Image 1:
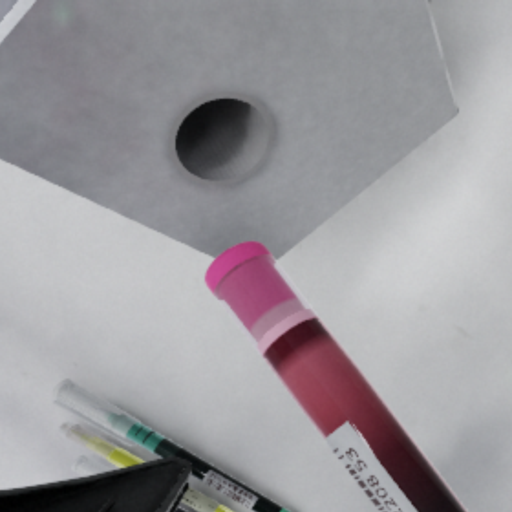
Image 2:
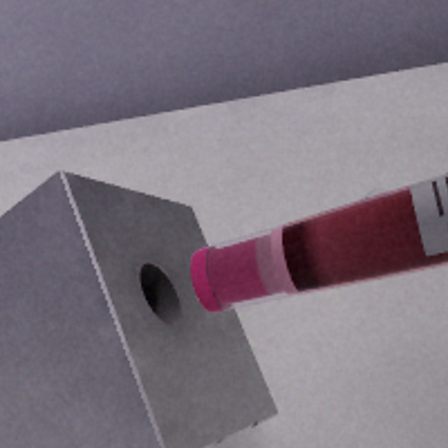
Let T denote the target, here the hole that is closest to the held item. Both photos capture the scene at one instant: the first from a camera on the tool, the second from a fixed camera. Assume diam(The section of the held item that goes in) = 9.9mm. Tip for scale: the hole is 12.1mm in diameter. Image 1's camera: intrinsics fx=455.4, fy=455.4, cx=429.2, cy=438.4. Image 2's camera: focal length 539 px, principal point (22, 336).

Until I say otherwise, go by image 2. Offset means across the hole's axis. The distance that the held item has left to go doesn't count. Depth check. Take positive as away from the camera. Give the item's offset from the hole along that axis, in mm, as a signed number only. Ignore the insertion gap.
-9

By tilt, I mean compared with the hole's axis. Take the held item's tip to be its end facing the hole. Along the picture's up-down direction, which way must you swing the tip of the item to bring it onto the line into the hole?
Downward

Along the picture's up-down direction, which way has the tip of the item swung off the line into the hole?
Upward

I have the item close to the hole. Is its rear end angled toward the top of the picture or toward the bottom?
Bottom

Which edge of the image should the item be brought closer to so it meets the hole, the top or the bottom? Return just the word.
top

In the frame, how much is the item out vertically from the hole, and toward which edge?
1 mm, toward the bottom edge
